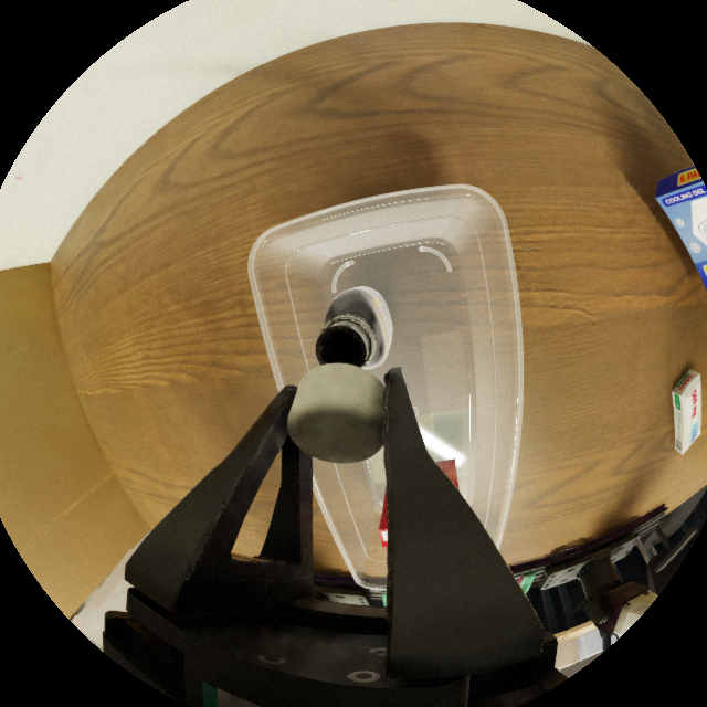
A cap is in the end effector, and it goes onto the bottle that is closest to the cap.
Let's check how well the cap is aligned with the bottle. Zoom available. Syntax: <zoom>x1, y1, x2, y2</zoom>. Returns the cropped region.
<zoom>260, 260, 470, 470</zoom>
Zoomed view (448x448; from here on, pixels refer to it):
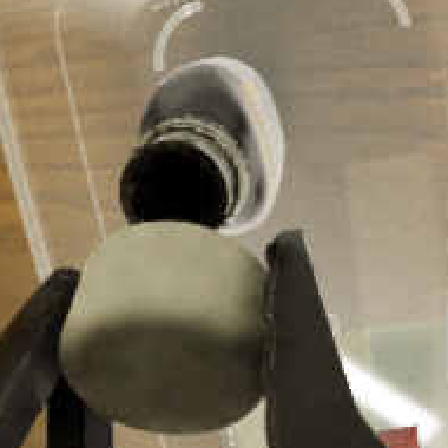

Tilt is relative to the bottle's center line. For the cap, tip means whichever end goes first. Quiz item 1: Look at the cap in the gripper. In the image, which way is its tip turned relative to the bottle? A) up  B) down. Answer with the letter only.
A

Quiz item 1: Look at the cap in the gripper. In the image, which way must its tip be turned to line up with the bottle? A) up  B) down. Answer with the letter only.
B

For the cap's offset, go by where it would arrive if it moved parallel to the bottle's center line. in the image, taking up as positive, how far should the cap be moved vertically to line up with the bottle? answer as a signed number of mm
+4.8 mm

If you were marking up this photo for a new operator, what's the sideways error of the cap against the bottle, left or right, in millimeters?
Right, 10.1 mm

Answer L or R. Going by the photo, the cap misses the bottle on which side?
R
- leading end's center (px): [176, 299]
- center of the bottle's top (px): [171, 196]
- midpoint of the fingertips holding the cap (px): [183, 272]
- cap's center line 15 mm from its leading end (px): [162, 375]
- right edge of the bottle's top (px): [228, 199]
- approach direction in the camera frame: [0.19, -0.28, 0.94]
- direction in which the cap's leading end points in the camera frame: [0.09, -0.55, 0.83]
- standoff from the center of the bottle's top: 3.86 cm
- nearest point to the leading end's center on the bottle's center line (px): [111, 264]
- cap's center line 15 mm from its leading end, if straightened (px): [149, 348]
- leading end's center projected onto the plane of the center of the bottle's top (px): [218, 220]
